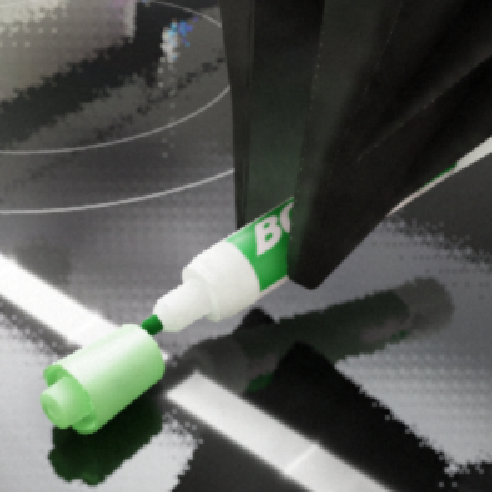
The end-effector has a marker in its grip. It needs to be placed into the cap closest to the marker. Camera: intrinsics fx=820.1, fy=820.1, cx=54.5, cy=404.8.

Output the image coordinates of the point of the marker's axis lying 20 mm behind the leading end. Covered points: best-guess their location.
(204, 292)
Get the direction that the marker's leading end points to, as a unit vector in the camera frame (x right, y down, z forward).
[-0.83, 0.53, -0.15]
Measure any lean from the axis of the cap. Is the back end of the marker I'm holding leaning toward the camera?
Yes.
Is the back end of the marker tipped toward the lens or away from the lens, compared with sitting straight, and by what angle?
Toward the lens, 16°
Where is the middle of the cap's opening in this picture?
(141, 352)
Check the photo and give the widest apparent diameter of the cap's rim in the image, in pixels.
59
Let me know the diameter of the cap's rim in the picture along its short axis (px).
31
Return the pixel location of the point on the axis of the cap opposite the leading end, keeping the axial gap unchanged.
(153, 344)
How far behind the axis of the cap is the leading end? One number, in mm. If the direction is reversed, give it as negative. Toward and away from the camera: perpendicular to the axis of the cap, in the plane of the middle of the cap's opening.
3
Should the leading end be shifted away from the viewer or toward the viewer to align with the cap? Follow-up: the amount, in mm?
3 mm toward
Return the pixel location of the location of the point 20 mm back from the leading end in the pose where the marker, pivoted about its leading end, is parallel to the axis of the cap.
(194, 297)
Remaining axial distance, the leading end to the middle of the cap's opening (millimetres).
4 mm
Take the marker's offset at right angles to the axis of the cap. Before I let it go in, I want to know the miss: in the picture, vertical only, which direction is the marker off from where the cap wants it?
Up
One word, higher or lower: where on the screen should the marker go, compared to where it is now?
lower
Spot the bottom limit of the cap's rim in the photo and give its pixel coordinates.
(157, 377)
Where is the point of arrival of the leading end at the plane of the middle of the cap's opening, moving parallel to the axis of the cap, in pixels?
(126, 342)
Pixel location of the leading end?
(138, 334)
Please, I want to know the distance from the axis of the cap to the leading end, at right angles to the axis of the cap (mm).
5
